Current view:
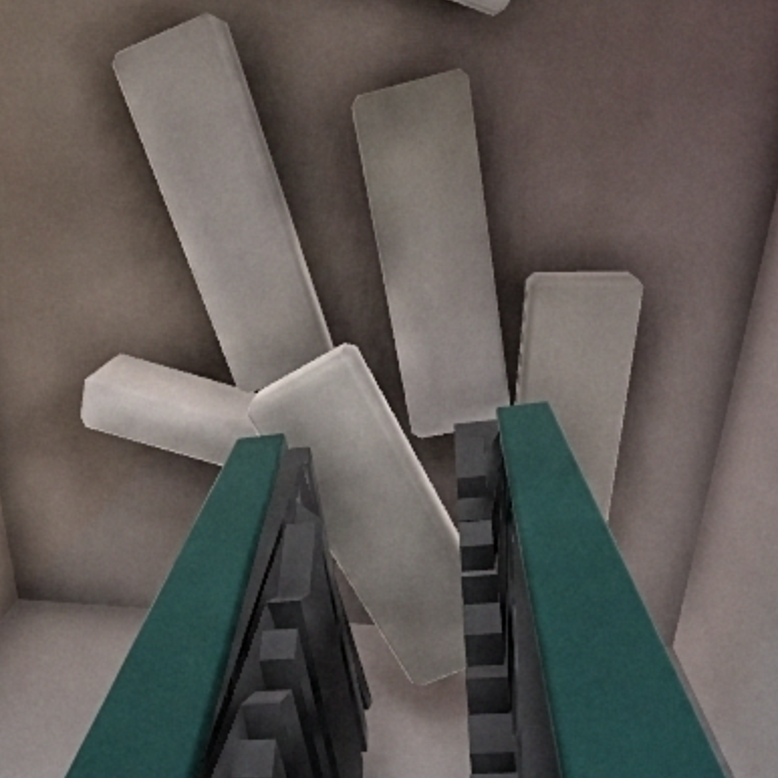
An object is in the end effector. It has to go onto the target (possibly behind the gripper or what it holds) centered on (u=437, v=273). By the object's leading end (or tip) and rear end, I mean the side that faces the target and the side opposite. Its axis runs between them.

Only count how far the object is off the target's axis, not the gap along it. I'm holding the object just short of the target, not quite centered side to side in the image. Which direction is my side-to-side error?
Leftward.

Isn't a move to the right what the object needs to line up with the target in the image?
Yes

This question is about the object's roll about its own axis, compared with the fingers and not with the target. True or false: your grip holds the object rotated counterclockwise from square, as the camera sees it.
True

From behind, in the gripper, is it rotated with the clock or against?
against

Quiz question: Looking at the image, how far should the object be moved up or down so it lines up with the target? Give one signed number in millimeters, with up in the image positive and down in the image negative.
+20.1 mm

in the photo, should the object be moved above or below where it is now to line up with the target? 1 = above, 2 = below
1

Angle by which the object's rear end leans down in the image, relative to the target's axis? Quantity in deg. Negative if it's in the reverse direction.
0

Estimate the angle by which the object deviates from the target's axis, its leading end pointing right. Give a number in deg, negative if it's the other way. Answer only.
+1

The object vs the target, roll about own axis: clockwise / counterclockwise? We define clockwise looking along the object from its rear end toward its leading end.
counterclockwise

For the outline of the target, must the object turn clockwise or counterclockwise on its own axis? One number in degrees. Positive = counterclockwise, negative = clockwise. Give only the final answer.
-17

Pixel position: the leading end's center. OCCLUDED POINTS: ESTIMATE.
(387, 514)

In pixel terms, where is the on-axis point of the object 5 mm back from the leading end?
(384, 536)

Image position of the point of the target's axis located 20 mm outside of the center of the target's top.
(440, 314)

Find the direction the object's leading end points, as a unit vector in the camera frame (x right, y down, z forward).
[0.12, -0.48, 0.87]

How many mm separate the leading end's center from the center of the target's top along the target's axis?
Can't tell exactly when looking along the axis: probably 3 to 14 mm. A look from the side would settle it.

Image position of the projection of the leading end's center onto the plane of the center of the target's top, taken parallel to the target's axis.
(392, 469)

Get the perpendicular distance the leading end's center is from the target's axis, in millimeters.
20.4
